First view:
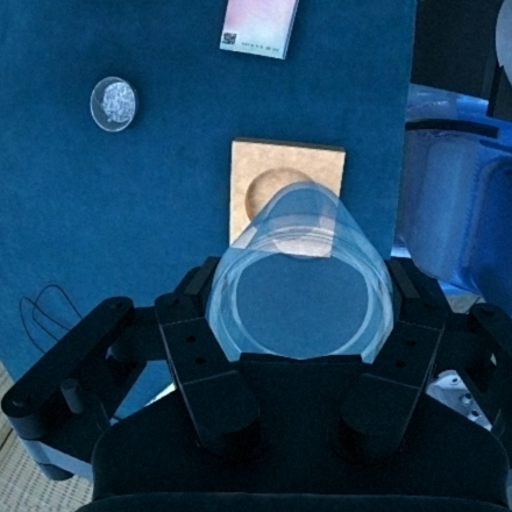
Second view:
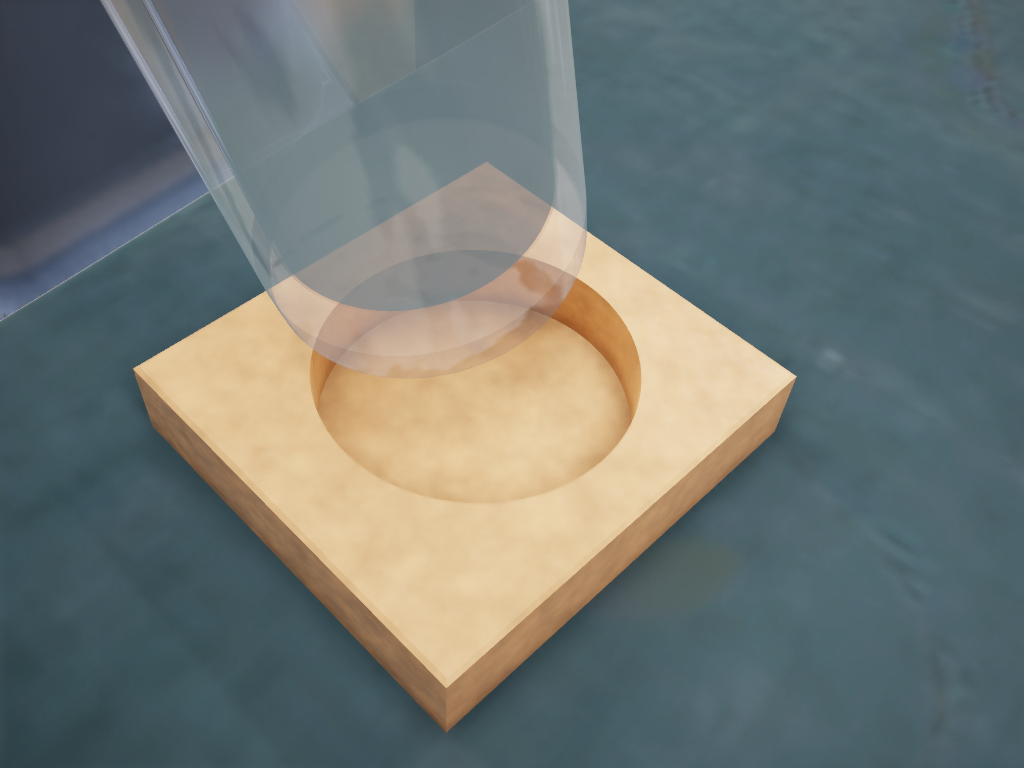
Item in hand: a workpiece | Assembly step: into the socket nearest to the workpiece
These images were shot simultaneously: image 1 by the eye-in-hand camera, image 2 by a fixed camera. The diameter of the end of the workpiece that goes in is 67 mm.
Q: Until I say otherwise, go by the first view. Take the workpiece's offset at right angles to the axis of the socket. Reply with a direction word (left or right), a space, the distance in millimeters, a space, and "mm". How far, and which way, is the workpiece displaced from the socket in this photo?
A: right 20.1 mm
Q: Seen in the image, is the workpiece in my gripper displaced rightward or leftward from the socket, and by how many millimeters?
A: Rightward, 20.1 mm
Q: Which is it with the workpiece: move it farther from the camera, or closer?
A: Move it closer to the camera, 3.2 mm.
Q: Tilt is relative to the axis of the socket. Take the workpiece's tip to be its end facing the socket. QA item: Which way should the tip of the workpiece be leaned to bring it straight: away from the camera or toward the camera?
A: The tip should be leaned 14° toward the camera.
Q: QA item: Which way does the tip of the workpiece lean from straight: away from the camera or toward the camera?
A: The tip leans 14° away from the camera.
